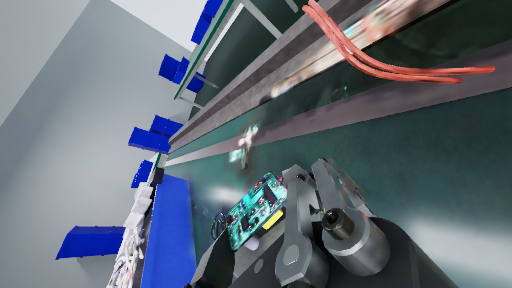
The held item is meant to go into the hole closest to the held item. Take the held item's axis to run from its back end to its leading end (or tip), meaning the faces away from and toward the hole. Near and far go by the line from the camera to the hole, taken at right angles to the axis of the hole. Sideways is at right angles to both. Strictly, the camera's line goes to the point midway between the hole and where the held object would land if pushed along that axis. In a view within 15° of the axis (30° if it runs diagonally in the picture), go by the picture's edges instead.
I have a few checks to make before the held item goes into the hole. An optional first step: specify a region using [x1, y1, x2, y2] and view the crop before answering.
[200, 148, 340, 288]
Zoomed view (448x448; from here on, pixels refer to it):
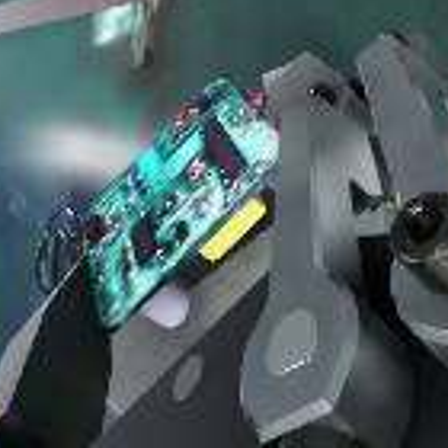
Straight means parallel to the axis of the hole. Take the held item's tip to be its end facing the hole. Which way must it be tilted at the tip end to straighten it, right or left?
left
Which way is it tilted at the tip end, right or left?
right
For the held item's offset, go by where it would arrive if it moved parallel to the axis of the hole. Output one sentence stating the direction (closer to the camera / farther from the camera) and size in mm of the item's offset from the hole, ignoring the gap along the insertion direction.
The item is 11.3 mm closer to the camera.
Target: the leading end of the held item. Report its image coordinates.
(224, 222)
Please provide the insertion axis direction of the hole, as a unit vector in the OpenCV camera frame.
[0.56, 0.75, 0.36]
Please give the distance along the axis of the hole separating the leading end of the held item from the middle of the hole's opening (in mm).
7.2 mm
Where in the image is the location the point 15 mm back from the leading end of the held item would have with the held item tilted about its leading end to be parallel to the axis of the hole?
(194, 190)
